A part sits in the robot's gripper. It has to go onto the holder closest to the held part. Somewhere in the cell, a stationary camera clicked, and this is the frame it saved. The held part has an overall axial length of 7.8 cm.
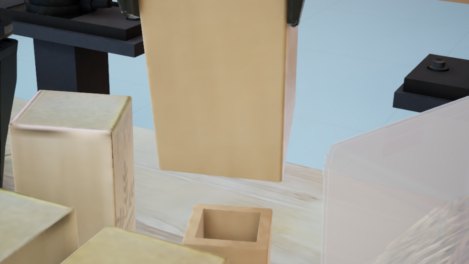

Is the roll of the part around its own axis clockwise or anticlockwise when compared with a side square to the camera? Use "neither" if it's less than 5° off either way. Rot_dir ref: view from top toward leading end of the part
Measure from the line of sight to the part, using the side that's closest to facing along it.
clockwise

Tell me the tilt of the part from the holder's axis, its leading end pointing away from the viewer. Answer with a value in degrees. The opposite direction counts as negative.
18

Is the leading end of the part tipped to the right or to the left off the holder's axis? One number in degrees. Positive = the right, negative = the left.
3

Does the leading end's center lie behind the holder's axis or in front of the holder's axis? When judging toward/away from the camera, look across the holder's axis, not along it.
in front

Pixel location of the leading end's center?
(230, 135)

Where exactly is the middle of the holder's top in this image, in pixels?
(229, 224)

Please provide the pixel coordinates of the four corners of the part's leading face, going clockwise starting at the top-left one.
(184, 93), (295, 102), (282, 183), (157, 170)

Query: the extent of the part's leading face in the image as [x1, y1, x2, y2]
[157, 93, 295, 183]

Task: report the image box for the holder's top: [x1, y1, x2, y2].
[180, 202, 273, 249]

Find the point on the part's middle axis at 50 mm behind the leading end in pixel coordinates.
(225, 14)

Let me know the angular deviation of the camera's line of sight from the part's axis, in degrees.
49°

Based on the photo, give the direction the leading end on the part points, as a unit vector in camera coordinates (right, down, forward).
[0.02, 0.75, 0.66]

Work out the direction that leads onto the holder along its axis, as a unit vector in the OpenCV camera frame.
[-0.02, 0.92, 0.39]

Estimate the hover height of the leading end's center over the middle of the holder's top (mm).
38 mm

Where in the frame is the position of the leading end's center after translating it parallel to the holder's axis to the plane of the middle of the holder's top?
(227, 226)

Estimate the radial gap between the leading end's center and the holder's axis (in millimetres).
2 mm
